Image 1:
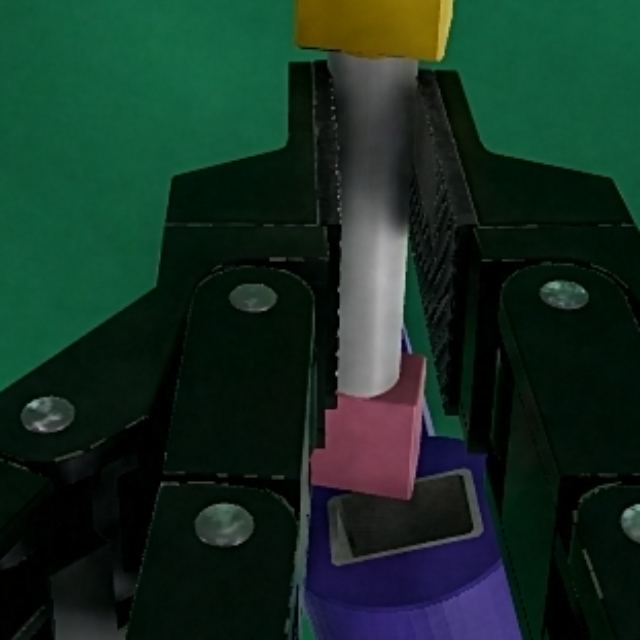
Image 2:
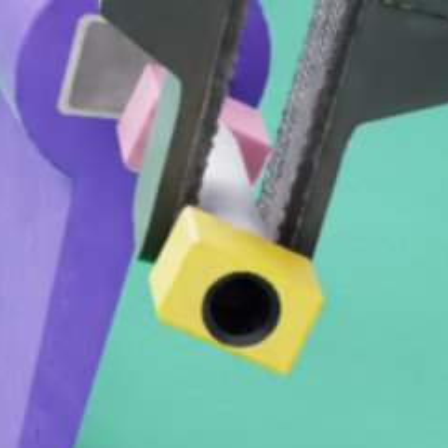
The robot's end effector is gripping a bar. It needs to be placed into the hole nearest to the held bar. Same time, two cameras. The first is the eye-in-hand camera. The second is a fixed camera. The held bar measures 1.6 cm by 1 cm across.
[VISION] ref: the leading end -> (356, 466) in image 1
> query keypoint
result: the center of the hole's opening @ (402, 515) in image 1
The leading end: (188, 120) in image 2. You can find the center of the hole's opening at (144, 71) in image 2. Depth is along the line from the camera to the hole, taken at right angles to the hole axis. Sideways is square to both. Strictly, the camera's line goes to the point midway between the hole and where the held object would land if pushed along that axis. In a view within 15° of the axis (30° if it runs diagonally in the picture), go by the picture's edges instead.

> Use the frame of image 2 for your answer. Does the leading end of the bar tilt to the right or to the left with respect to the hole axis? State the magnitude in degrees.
5 degrees right
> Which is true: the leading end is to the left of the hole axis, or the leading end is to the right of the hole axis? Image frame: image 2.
Right
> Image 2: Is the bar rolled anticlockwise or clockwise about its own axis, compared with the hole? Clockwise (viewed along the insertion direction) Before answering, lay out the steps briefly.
Across its leading end, its midline runs from (131, 95) to (245, 146)
Matched to the hole, that would run from (126, 109) to (250, 132)
So it's rolled about 14° clockwise
Final answer: Clockwise
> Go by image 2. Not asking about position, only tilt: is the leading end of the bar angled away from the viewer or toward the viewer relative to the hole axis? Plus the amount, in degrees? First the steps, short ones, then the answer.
Leading end at (188, 120)
50 mm back along its center line: (218, 227)
If it were straight, that would be at (309, 303)
The difference has a component of 103.1 px toward the viewer
At about 7.23 px/mm, that's 103.1 / 7.23 = 14.3 mm
Its rear end leans asin(14.3 / 50) = 17° that way, so its leading end points away from the viewer
Final answer: 17 degrees away
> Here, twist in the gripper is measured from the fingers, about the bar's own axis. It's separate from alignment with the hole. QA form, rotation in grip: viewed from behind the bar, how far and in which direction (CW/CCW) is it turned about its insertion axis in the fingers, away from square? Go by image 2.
12° CW
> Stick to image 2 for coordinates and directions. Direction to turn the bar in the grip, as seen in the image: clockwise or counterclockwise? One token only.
counterclockwise
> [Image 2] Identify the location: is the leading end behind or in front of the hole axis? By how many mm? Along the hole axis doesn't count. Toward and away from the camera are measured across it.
5.1 mm behind
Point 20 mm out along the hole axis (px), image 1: (367, 400)
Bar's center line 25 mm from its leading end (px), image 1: (362, 329)
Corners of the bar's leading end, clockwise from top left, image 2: (148, 60), (263, 111), (228, 181), (114, 130)
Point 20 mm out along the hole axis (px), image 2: (189, 139)
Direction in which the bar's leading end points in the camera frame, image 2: [-0.02, -0.30, 0.95]
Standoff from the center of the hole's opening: 7.6 mm
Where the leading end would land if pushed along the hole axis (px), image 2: (171, 95)
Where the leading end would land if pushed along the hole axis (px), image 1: (370, 508)
